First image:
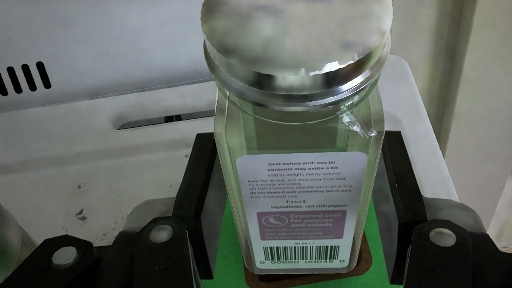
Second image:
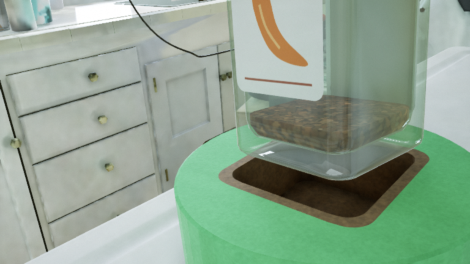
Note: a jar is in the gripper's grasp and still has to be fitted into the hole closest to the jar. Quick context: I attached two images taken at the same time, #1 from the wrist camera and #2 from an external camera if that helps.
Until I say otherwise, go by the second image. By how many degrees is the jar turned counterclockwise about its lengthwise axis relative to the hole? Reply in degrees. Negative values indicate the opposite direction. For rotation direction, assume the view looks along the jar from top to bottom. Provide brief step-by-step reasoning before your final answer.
Across its bottom, its midline runs from (278, 137) to (390, 164)
Matched to the hole, that would run from (273, 139) to (395, 161)
So it's rolled about 8° clockwise
=> -8
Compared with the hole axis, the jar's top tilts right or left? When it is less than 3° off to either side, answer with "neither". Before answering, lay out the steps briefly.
Bottom at (328, 149)
30 mm back along its center line: (326, 47)
If it were straight, that would be at (328, 48)
The difference has a component of 1.5 px left
At about 3.75 px/mm, that's 1.5 / 3.75 = 0.4 mm
Its top leans asin(0.4 / 30) = 1° that way, so its bottom points right
=> neither
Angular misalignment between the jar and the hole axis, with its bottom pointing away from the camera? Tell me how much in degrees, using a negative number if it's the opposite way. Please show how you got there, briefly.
If it were straight, the jar would be seen about 65° from end-on
It's seen about 71° from end-on
Its top leans 71 - 65 = 6° away from the camera, so its bottom points toward the camera
=> -6
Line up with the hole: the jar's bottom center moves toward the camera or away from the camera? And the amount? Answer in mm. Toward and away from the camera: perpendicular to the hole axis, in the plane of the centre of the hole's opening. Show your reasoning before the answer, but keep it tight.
The second image: bottom at (328, 149), hole at (323, 165)
The first image: bottom at (298, 225), hole at (300, 227)
Let g be the gap along the axis, d the offset away from the second image's camera, and s the offset to the right in the second image
s ≈ 1.4 mm
In the second image it looks 4.8 mm out along the axis: 0.89 g + 0.46 d = 4.8
In the first image it looks 0.8 mm out along the axis: 0.52 g - 0.73 d - 0.44 s = 0.8
Solving: g = 4.7 mm, d = 1.4 mm
=> 1.4 mm toward
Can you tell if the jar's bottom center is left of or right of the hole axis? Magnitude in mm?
1.4 mm right
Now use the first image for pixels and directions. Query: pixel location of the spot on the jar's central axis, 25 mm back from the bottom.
(298, 192)
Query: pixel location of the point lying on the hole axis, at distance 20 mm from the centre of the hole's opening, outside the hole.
(295, 198)
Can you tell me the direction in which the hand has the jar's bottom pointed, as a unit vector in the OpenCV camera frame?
[0.08, 0.59, 0.80]
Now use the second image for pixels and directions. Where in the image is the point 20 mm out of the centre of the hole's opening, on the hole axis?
(323, 102)
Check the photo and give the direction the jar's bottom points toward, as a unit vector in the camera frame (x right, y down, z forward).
[0.07, 0.96, 0.27]
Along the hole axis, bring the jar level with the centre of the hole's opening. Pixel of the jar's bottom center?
(328, 163)
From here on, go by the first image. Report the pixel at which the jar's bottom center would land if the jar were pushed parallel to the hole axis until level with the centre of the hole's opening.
(299, 231)
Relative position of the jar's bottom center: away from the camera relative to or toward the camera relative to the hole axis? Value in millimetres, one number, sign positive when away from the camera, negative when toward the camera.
-2.0
